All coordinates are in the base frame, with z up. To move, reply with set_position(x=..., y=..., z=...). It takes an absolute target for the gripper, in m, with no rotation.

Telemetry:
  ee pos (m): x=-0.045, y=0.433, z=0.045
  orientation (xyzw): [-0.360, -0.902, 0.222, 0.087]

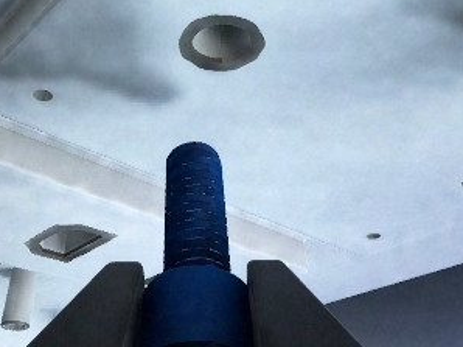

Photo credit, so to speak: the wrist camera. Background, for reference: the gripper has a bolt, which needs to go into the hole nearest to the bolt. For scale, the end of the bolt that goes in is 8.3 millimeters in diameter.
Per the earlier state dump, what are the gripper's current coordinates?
x=-0.045, y=0.433, z=0.045
